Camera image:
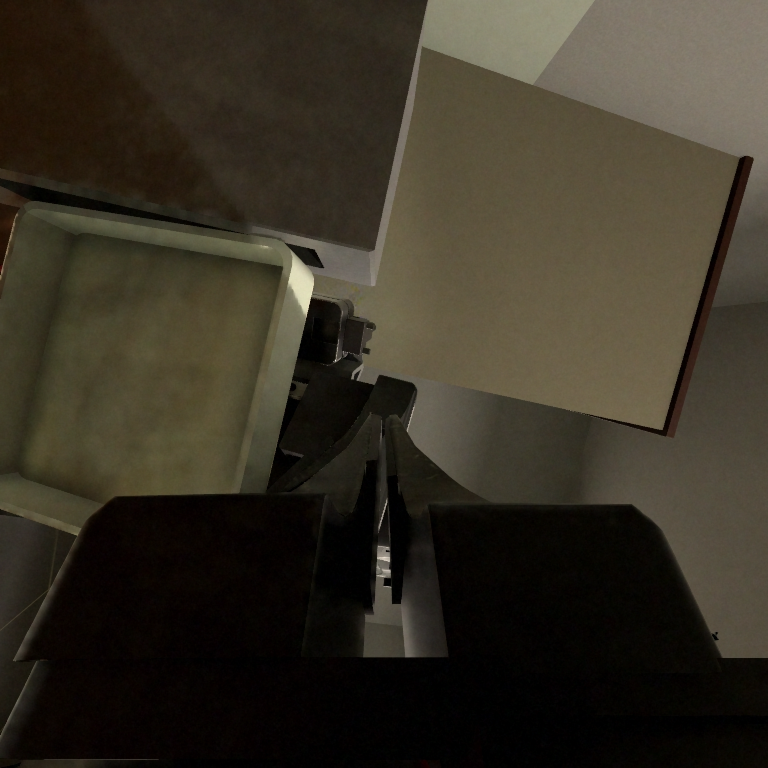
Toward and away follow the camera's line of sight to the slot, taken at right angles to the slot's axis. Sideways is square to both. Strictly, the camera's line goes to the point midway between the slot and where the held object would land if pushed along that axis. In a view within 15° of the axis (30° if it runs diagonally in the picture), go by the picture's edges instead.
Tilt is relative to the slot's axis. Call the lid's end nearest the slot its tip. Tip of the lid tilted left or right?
Right

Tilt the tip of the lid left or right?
Left

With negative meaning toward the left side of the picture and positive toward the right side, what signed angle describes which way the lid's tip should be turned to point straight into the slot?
-2.5°

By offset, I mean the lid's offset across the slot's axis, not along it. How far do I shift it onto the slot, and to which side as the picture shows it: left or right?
1.3 mm to the left

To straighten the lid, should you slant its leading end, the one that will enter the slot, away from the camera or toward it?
toward

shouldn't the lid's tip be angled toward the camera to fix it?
yes

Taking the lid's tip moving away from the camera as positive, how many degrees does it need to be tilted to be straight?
-3.1°
